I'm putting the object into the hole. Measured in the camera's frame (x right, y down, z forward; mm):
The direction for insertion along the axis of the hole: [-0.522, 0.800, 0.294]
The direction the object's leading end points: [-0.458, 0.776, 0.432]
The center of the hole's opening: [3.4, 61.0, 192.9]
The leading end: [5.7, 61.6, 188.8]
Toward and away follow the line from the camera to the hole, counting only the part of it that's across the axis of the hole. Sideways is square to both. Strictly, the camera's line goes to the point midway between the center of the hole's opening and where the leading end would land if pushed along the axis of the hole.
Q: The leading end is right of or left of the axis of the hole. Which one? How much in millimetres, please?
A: Right, 3.0 mm

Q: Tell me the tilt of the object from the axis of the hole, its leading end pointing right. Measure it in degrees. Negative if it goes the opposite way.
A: 0

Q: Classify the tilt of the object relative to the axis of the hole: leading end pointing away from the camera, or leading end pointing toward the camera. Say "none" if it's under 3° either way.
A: Away

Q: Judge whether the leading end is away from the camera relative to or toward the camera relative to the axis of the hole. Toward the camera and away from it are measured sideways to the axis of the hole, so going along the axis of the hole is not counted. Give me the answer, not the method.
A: Toward
